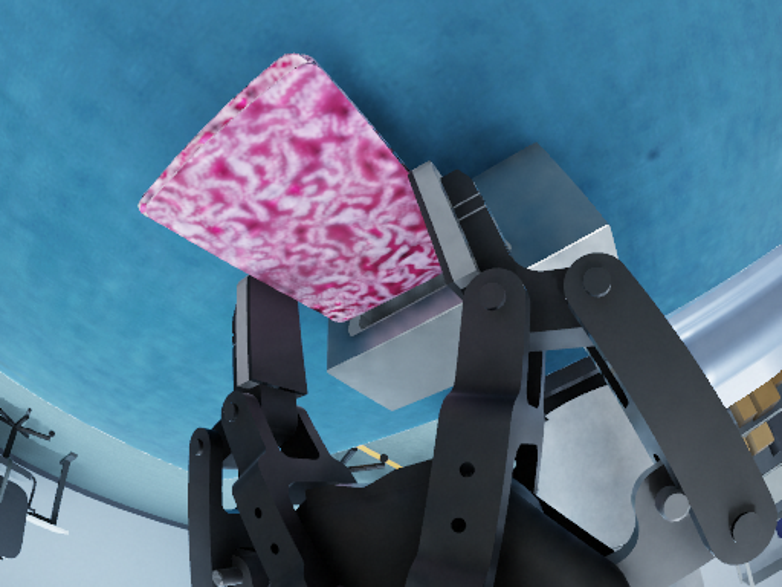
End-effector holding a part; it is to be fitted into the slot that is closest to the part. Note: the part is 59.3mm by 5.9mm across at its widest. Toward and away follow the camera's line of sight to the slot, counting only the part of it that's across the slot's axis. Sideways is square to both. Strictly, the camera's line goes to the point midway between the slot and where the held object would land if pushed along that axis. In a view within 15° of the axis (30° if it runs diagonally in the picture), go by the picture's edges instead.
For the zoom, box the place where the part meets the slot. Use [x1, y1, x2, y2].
[110, 0, 590, 480]
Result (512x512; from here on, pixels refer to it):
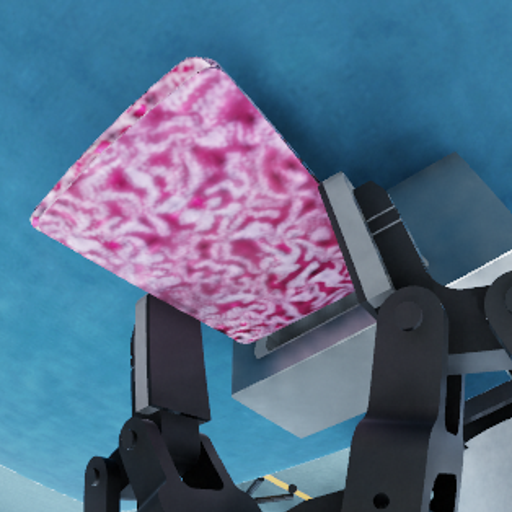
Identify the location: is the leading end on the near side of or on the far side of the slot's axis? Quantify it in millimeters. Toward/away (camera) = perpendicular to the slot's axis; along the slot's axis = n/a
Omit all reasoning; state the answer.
0.2 mm to the near side
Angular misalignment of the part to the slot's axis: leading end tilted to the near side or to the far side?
far side
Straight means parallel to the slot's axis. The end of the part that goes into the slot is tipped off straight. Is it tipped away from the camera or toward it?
away
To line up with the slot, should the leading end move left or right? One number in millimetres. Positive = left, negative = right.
-5.4
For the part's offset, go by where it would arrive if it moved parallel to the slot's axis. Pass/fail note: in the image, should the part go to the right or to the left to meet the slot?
To the right
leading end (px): (311, 305)
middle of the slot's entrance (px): (334, 307)
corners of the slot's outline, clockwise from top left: (265, 335), (406, 257), (413, 273), (266, 353)
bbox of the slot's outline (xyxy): [265, 257, 413, 353]
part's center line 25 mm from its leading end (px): (270, 273)
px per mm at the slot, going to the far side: 1.8
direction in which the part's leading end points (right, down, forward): [0.51, 0.37, 0.78]
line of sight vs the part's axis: 38.3 degrees
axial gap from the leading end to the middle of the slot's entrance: 7.9 mm
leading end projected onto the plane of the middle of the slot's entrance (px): (323, 318)
